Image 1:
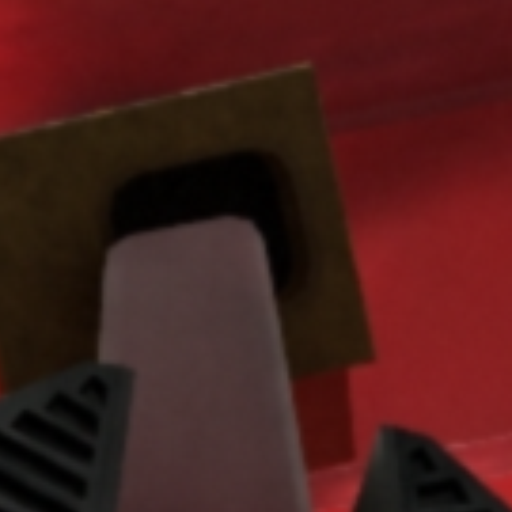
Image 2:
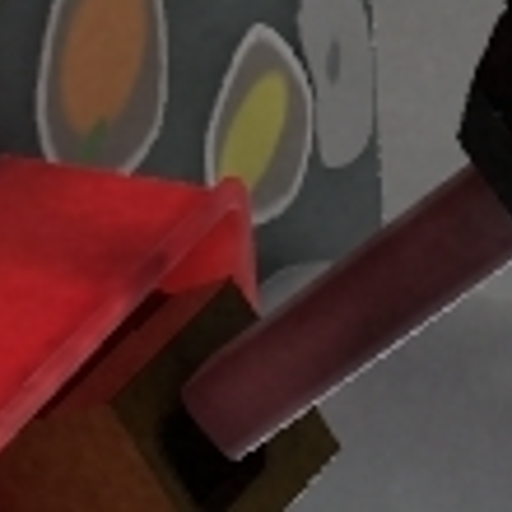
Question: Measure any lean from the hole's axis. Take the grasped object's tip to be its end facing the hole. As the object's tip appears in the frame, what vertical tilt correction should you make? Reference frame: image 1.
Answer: Tip tilted down

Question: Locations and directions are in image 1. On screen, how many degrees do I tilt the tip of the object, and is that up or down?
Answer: 14°, down

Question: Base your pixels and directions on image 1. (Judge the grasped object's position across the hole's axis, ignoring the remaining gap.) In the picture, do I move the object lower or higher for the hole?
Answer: Move it higher in the picture.

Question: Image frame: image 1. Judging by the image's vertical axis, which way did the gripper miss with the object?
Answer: Down

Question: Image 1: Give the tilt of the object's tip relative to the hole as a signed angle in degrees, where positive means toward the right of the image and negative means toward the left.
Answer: +7°

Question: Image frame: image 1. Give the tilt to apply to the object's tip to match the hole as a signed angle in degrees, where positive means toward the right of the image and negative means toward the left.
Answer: -7°

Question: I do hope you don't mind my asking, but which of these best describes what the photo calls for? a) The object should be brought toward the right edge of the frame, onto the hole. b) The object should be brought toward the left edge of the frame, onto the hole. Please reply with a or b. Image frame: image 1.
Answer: a

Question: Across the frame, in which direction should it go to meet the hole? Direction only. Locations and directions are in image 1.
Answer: right
